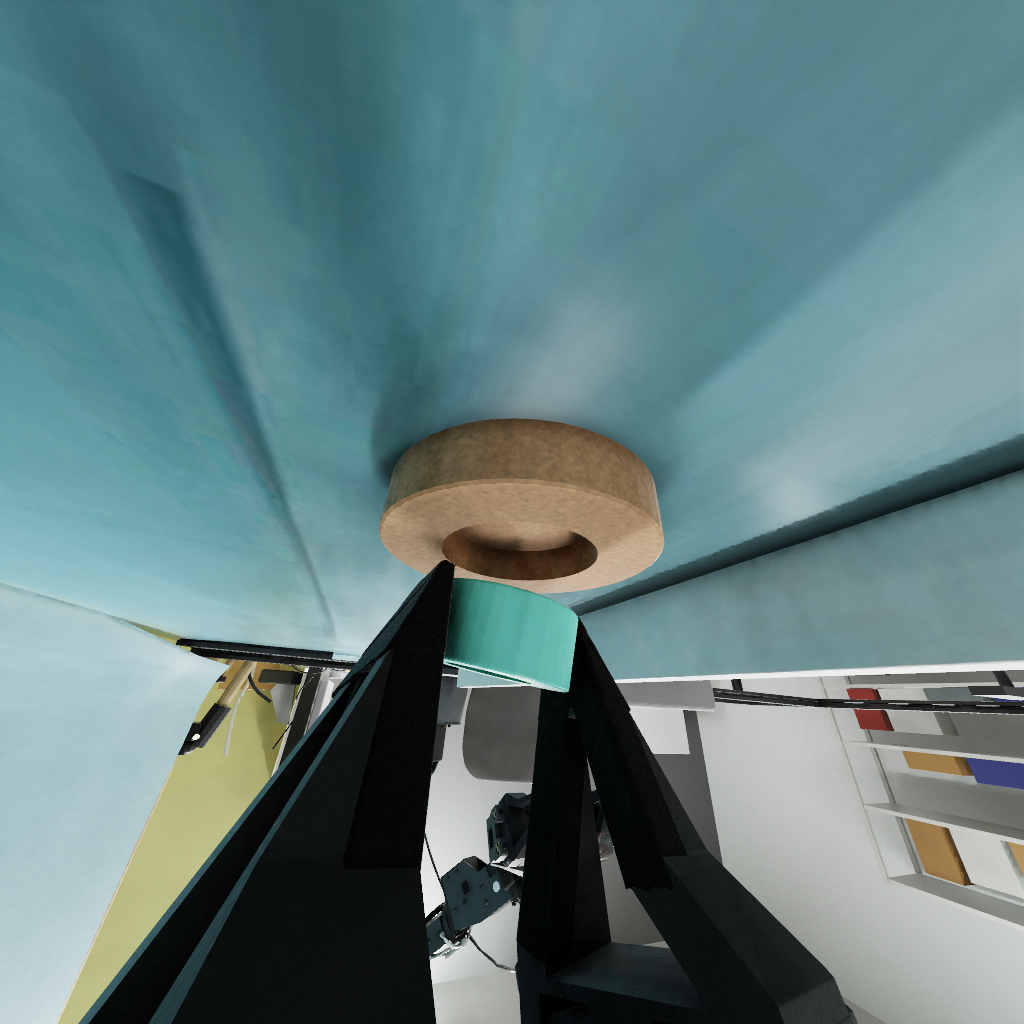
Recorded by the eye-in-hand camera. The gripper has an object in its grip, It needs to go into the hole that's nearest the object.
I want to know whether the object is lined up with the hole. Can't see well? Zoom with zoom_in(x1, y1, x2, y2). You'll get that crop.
zoom_in(380, 430, 680, 730)
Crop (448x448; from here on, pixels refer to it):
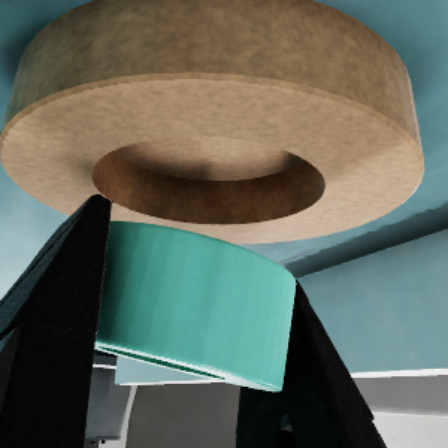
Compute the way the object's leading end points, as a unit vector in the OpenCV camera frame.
[0.22, -0.86, 0.45]
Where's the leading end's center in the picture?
[186, 259]
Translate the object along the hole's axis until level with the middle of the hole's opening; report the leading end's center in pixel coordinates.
[190, 195]
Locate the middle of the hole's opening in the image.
[207, 189]
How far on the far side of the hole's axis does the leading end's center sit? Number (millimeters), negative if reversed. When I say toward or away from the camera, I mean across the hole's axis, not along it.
4
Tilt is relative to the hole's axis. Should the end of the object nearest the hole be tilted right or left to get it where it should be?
left
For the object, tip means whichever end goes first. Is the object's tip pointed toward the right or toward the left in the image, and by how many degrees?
Toward the right, 10°
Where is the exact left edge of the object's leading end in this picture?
[81, 235]
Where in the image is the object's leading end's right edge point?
[294, 284]
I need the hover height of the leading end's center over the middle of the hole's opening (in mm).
13
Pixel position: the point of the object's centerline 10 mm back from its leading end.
[174, 311]
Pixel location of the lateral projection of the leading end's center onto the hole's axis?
[204, 255]
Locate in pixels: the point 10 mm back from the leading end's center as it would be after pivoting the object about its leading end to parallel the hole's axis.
[182, 313]
